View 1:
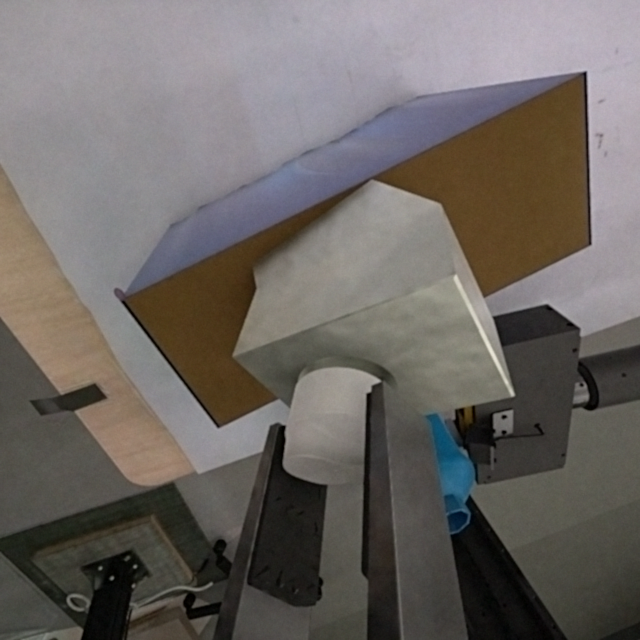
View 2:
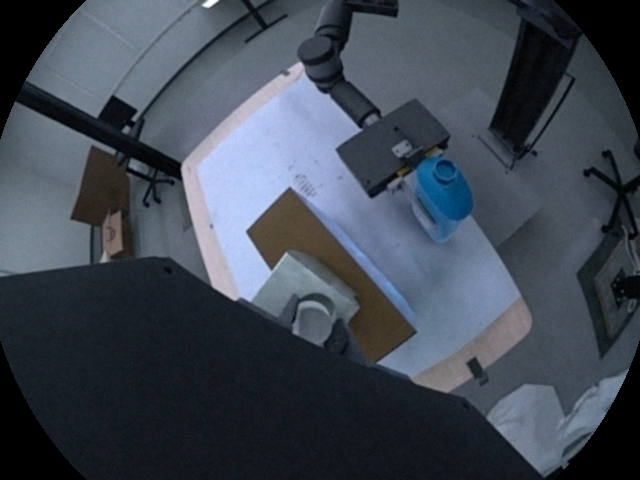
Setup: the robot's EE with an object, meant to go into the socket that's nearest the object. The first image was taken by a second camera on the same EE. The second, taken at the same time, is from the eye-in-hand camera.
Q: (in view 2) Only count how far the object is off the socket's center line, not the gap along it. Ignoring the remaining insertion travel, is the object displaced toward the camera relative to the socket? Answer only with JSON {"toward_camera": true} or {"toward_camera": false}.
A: {"toward_camera": false}
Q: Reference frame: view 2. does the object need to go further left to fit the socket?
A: no
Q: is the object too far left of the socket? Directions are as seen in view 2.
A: yes
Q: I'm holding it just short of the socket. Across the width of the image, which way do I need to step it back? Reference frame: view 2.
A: To the right.
